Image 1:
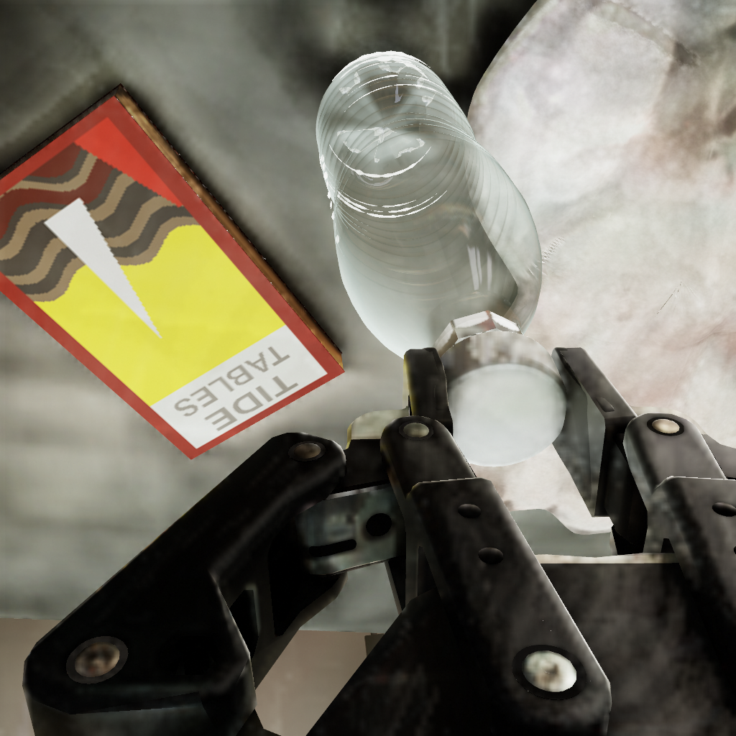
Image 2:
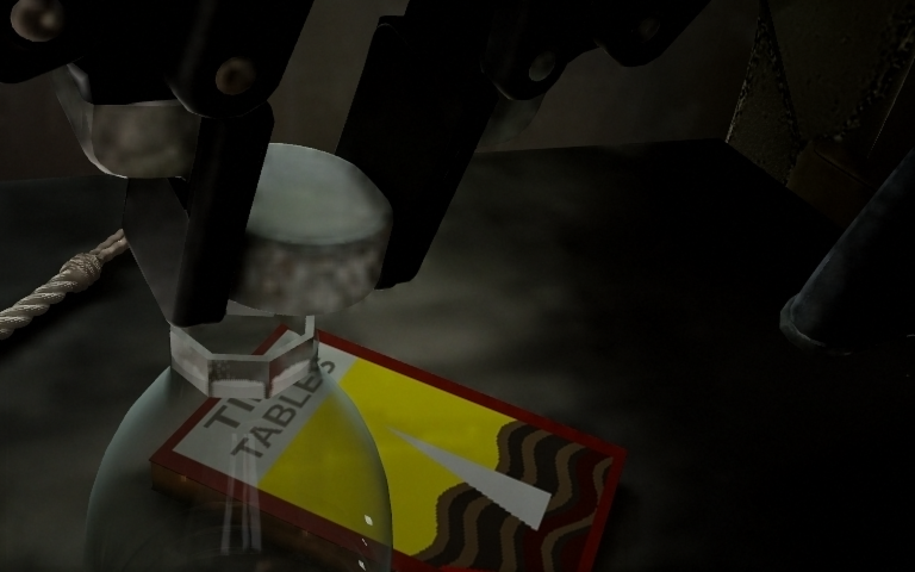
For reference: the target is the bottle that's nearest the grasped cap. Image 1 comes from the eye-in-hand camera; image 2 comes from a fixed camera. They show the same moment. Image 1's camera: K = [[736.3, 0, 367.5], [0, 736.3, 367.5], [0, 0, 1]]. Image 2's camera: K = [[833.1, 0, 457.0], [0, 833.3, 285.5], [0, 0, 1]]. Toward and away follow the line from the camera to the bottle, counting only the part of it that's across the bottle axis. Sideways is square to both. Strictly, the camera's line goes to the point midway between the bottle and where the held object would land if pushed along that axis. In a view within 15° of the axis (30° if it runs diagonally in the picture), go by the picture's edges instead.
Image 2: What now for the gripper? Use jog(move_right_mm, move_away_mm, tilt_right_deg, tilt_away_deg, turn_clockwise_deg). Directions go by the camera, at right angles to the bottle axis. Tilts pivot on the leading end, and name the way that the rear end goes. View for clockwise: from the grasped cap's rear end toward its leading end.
jog(-5.9, 5.4, -6, 1, 0)

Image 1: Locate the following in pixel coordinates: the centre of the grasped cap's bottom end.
(492, 386)

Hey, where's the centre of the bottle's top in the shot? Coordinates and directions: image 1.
(484, 369)

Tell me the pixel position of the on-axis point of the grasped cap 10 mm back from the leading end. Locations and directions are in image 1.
(499, 412)

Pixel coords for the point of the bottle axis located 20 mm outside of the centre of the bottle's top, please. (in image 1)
(504, 421)

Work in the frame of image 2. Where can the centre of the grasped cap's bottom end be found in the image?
(285, 255)

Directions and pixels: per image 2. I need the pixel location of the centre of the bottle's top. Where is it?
(245, 314)

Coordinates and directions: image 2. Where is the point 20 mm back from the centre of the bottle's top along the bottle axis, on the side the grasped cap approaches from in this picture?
(247, 213)

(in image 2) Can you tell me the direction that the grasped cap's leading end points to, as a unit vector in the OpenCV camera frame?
[-0.26, 0.78, 0.57]

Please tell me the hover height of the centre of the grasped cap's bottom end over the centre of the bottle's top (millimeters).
16.2

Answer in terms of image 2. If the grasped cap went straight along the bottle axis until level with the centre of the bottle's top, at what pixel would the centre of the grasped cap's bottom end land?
(281, 335)

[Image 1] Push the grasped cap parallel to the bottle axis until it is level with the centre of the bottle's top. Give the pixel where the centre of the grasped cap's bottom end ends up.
(476, 345)
